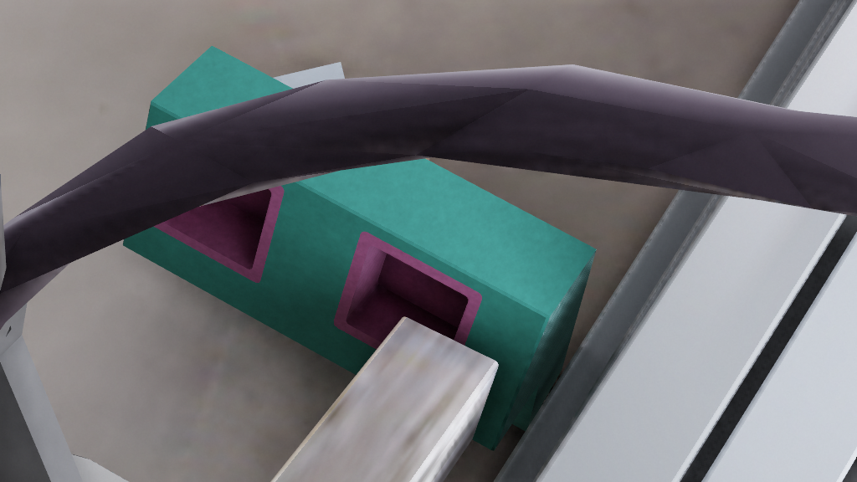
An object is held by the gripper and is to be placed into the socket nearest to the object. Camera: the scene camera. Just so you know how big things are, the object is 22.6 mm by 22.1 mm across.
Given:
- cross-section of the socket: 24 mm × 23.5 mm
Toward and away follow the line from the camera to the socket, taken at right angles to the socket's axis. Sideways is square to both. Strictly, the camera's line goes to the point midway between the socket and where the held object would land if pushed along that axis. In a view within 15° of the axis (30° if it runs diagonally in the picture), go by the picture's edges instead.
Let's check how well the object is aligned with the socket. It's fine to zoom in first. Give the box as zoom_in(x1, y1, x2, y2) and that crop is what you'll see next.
zoom_in(340, 52, 770, 482)
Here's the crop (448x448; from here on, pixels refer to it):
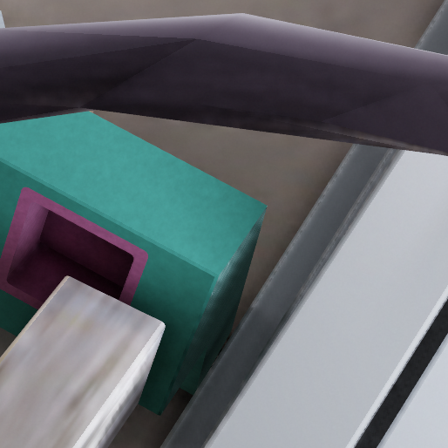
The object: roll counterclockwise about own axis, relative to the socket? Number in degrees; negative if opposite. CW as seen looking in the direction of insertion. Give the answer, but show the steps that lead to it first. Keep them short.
Across its leading end, its midline runs from [52, 316] to [151, 365]
Matched to the socket, that would run from [52, 314] to [150, 367]
So it's rolled about 3° counterclockwise
Answer: 3
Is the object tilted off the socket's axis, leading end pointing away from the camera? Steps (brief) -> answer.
If it were straight, the object would be seen about 47° from end-on
It's seen about 42° from end-on
Its back end leans 47 - 42 = 5° towards the camera, so its leading end points away from the camera
Answer: yes
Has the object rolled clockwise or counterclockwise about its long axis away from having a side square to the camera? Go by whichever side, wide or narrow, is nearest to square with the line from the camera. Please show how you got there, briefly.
Across its leading end, its midline runs from [52, 316] to [151, 365]
Square to the camera, that would run from [56, 307] to [146, 374]
So it's rolled about 14° counterclockwise
Answer: counterclockwise
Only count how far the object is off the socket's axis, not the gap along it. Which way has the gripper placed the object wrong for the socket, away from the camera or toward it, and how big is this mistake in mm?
Away from the camera, 0.8 mm.
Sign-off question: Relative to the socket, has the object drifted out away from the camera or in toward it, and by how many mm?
Out away from the camera, 0.8 mm
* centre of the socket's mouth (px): [68, 269]
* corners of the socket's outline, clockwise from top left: [31, 200], [135, 256], [104, 336], [5, 281]
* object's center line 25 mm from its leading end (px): [48, 412]
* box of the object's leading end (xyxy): [39, 274, 166, 406]
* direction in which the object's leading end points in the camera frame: [0.40, -0.48, 0.78]
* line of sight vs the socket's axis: 46°
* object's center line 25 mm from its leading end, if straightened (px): [44, 419]
